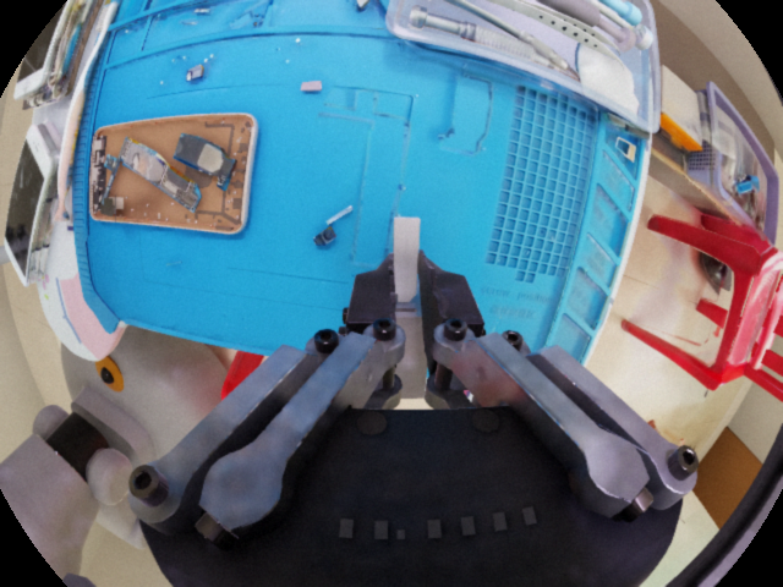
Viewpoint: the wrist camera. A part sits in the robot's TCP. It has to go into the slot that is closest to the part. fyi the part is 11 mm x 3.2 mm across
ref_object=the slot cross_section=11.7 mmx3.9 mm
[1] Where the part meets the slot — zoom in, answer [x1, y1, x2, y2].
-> [330, 210, 470, 350]
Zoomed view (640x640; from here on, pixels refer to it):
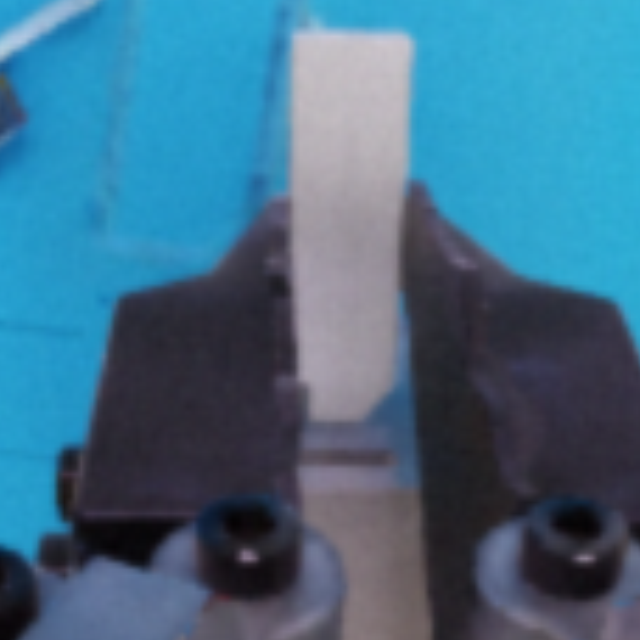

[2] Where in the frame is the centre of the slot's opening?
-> (335, 457)

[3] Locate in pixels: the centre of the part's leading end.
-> (338, 417)

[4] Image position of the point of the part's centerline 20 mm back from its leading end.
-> (346, 221)

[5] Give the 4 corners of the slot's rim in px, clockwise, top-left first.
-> (273, 448), (394, 450), (399, 467), (274, 465)

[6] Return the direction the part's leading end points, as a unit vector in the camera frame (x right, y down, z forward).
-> [-0.02, 0.93, 0.36]

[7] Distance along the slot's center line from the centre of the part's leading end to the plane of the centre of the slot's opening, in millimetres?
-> 1.4 mm

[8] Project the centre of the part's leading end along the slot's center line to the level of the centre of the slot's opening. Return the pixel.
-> (338, 430)

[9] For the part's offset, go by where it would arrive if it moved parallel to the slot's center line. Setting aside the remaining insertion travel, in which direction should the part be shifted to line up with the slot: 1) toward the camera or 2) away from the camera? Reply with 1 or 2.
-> 1

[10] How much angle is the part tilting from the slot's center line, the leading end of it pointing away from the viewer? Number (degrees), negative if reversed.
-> 0
